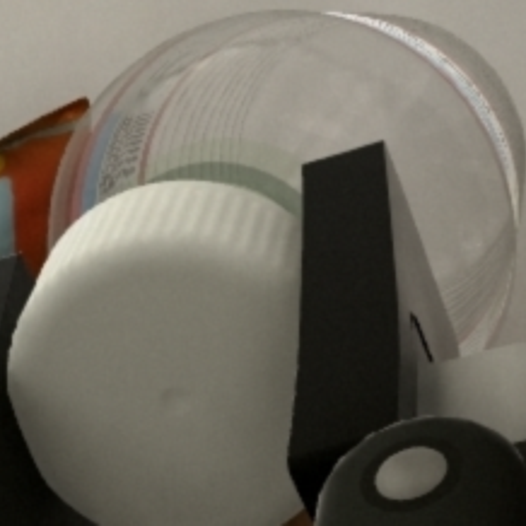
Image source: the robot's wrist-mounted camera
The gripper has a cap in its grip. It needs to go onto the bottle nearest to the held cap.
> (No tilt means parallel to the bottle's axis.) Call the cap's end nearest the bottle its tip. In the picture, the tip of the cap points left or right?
left
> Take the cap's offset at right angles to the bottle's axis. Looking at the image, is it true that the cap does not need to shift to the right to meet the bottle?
Yes
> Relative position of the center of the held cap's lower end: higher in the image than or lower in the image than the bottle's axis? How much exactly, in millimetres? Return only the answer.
Higher, 2.9 mm
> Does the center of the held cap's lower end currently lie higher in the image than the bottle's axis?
Yes
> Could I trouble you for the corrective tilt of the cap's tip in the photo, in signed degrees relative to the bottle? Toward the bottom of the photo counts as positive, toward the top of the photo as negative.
+15°
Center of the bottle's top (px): (215, 291)
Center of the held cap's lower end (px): (194, 335)
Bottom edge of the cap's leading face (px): (199, 481)
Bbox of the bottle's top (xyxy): [91, 162, 344, 419]
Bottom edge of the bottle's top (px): (215, 420)
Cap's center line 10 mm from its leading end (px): (177, 394)
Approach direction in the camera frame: [0.23, -0.03, 0.97]
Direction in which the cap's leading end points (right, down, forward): [0.13, -0.29, 0.95]
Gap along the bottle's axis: 38.4 mm
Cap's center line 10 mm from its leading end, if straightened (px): (164, 361)
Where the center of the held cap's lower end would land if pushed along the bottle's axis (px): (274, 266)
